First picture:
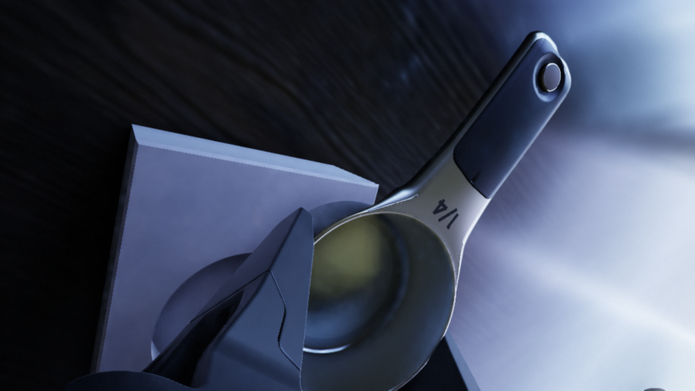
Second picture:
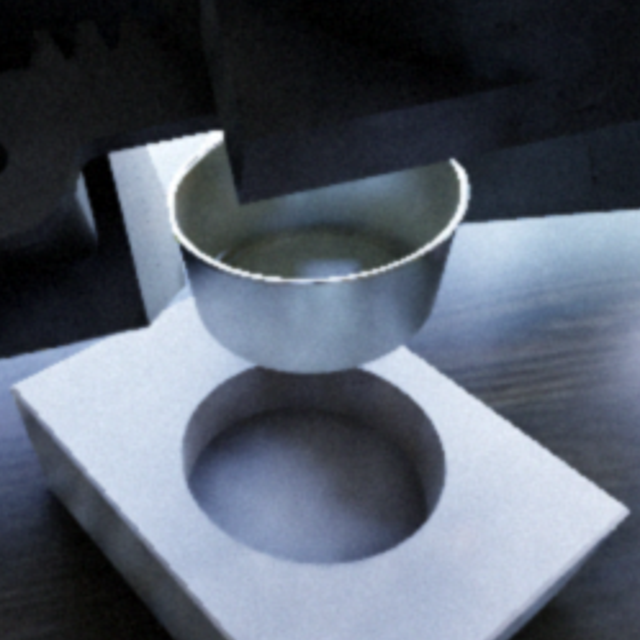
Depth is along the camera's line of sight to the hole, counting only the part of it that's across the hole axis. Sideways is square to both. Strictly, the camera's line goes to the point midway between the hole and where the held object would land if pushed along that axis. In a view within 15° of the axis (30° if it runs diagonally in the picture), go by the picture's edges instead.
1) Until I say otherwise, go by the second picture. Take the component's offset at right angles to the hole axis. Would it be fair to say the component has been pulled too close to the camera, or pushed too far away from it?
pushed
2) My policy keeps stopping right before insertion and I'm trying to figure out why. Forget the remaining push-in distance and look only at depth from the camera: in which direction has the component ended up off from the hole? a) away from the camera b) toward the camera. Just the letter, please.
a
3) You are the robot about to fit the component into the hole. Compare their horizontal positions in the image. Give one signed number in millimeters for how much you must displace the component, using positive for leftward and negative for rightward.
-5 mm
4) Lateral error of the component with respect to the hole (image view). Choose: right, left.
Left
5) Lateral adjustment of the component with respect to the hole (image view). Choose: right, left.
Right
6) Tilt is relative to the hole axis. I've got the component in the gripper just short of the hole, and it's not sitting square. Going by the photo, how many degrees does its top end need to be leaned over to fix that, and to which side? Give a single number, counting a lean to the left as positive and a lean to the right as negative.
-5.8°
